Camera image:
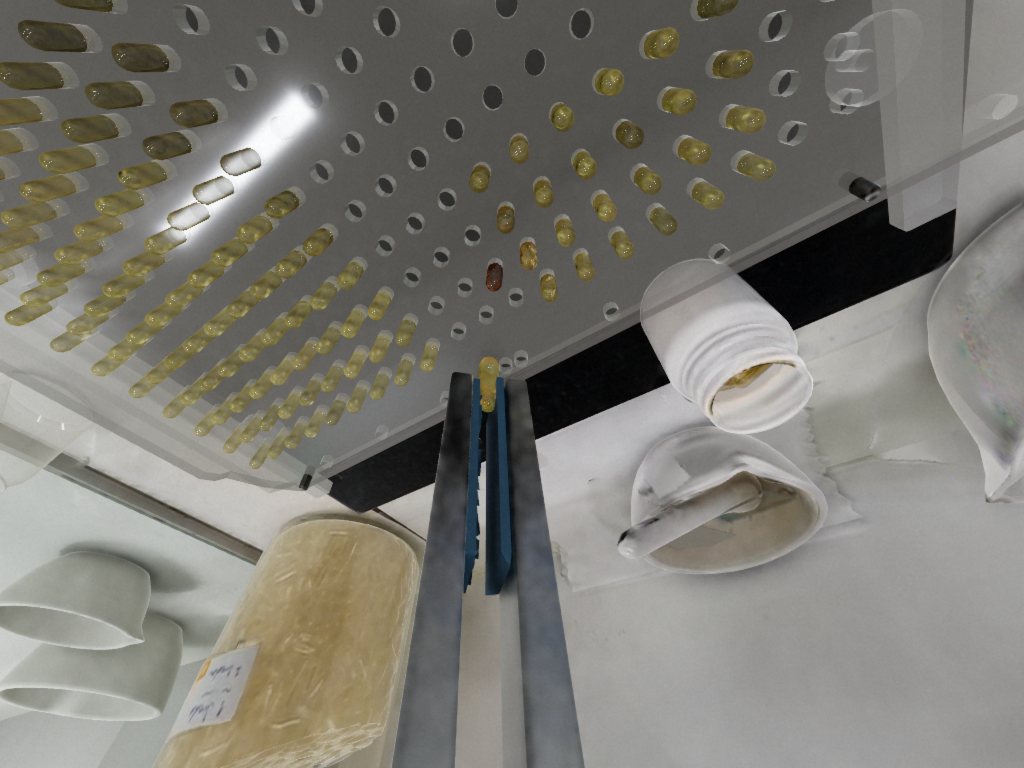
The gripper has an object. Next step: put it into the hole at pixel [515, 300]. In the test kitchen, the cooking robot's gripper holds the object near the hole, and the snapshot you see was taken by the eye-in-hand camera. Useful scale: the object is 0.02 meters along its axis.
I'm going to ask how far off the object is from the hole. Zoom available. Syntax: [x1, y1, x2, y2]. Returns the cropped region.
[330, 240, 570, 480]
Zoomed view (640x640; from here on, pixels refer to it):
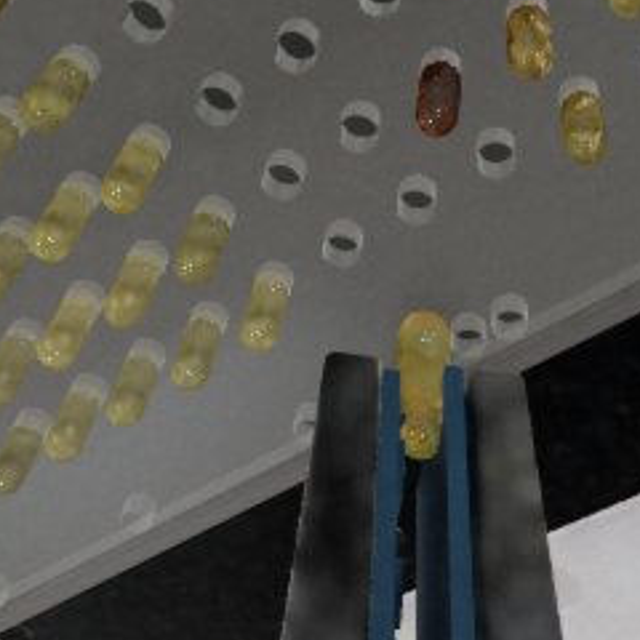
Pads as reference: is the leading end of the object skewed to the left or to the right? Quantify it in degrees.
0°
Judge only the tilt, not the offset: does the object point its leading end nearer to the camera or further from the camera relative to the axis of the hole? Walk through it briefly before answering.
Leading end at (425, 317)
10 mm back along its center line: (422, 384)
If it were straight, that would be at (420, 370)
The difference has a component of 14.9 px further from the camera
At about 7.04 px/mm, that's 14.9 / 7.04 = 2.1 mm
Its back end leans asin(2.1 / 10) = 12° that way, so its leading end points nearer to the camera
Answer: nearer
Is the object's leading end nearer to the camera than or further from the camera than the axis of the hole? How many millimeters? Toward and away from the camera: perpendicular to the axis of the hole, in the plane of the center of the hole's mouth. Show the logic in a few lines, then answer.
Leading end at (425, 317), hole at (495, 160)
Gap along the axis ≈ 49.4 mm
Pushed straight in, it lands at (440, 130)
Its miss has a component of 28.3 px nearer to the camera
Scale that way ≈ 5.91 px/mm
Offset = 28.3 / 5.91 = 4.8 mm
Answer: 4.8 mm nearer
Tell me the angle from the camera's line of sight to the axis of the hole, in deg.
27
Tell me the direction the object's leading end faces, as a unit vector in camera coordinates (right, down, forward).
[-0.01, -0.78, 0.62]
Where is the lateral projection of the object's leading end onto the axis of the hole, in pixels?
(497, 352)
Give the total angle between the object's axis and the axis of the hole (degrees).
12
